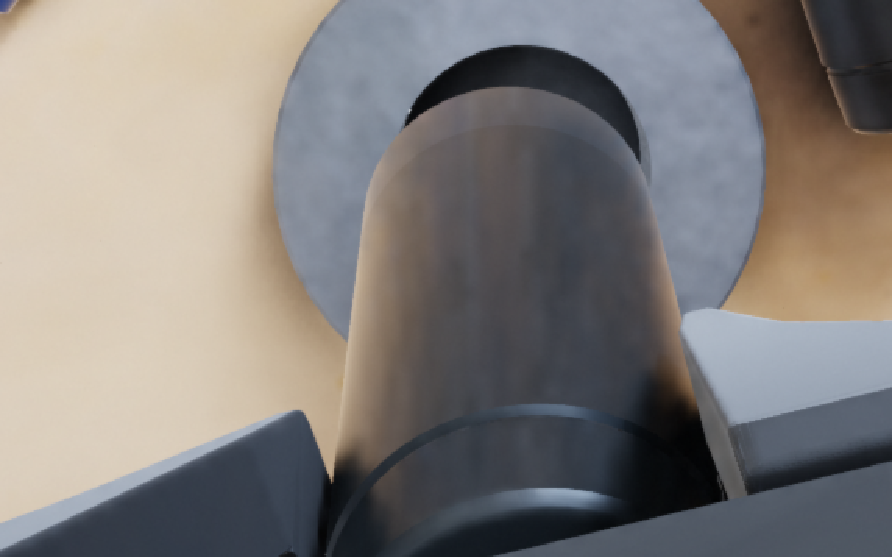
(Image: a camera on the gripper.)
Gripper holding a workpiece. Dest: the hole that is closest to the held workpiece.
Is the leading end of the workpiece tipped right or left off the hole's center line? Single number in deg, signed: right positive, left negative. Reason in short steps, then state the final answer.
Leading end at [509, 221]
50 mm back along its center line: [522, 425]
If it were straight, that would be at [513, 310]
The difference has a component of 8.2 px right
At about 10.67 px/mm, that's 8.2 / 10.67 = 0.8 mm
Its back end leans asin(0.8 / 50) = 1° that way, so its leading end points left
So: -1
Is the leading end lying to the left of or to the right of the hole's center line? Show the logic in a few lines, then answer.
Leading end at [509, 221], hole at [523, 174]
Gap along the axis ≈ 38.6 mm
Pushed straight in, it lands at [507, 178]
Its miss has a component of 15.6 px left
Scale that way ≈ 6.8 px/mm
Offset = 15.6 / 6.8 = 2.3 mm
So: left
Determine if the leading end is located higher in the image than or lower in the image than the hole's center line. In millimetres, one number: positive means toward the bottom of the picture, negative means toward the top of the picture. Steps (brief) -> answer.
Leading end at [509, 221], hole at [523, 174]
Gap along the axis ≈ 38.6 mm
Pushed straight in, it lands at [507, 178]
Its miss has a component of 3.3 px toward the bottom of the picture
Scale that way ≈ 6.71 px/mm
Offset = 3.3 / 6.71 = 0.5 mm
So: 0.5
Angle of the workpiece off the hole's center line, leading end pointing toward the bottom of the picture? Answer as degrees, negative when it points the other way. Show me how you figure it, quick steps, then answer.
Leading end at [509, 221]
50 mm back along its center line: [522, 425]
If it were straight, that would be at [513, 310]
The difference has a component of 118.8 px toward the bottom of the picture
At about 10.31 px/mm, that's 118.8 / 10.31 = 11.5 mm
Its back end leans asin(11.5 / 50) = 13° that way, so its leading end points toward the top of the picture
So: -13
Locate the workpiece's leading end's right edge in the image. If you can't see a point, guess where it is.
[651, 218]
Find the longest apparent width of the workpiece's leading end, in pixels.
287
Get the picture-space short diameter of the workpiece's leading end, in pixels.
262
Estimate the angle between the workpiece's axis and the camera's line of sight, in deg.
23
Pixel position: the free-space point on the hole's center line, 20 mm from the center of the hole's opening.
[525, 194]
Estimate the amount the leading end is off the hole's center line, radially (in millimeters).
2.3
